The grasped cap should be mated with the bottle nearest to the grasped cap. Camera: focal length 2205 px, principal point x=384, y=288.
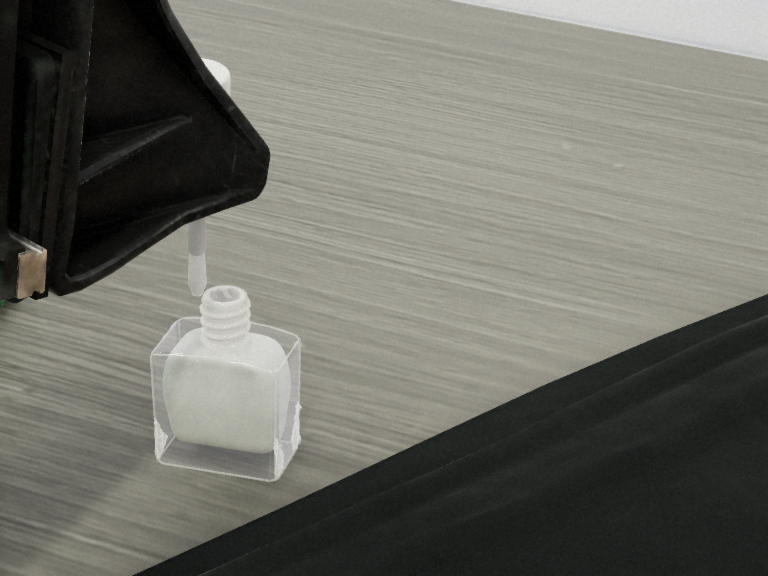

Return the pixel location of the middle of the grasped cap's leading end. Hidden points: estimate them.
x=197, y=294

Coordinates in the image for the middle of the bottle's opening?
x=224, y=294

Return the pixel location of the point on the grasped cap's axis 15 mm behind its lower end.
x=196, y=238

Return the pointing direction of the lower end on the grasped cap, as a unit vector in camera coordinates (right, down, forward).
[-0.03, 0.85, 0.52]

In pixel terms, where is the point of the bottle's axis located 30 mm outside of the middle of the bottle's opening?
x=222, y=177

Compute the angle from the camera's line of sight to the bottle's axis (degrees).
63°

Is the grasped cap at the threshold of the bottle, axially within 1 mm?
Yes

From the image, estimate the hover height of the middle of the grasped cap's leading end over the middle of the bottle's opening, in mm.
0.8 mm

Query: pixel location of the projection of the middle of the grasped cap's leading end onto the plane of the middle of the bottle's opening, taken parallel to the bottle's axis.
x=197, y=297

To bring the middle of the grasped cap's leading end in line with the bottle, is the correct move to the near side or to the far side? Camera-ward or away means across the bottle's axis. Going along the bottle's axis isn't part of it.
Far side

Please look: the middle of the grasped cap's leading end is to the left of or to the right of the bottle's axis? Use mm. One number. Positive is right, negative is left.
-6.4

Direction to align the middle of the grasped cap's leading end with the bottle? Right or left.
Right

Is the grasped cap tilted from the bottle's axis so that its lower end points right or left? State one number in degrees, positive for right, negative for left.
-1

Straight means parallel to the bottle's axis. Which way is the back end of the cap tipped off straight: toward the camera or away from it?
The back end is tipped toward the camera.

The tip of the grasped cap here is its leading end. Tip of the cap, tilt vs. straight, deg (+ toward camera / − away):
-5°
